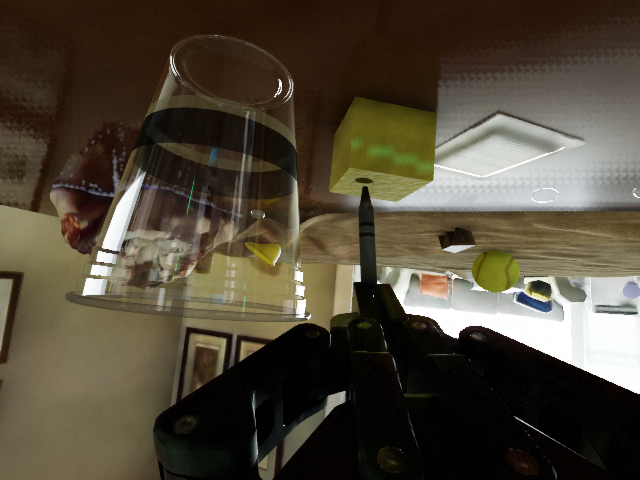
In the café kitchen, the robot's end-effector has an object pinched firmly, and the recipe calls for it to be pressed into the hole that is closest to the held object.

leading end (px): (365, 186)
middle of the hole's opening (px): (364, 180)
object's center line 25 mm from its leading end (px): (366, 230)
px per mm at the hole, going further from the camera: 0.6
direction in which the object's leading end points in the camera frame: [0.00, -0.95, 0.30]
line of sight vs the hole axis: 71°
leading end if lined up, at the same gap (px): (363, 185)
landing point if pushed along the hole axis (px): (365, 181)

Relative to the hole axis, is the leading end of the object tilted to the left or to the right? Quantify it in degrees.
6° left

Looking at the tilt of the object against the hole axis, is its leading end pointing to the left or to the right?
left

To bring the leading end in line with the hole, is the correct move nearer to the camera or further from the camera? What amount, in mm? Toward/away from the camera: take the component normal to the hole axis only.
1.7 mm nearer

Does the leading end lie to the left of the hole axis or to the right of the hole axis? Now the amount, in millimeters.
0.8 mm right

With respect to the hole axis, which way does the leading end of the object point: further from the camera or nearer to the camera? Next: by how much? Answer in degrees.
8° further

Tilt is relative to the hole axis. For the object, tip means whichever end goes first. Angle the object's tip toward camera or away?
toward
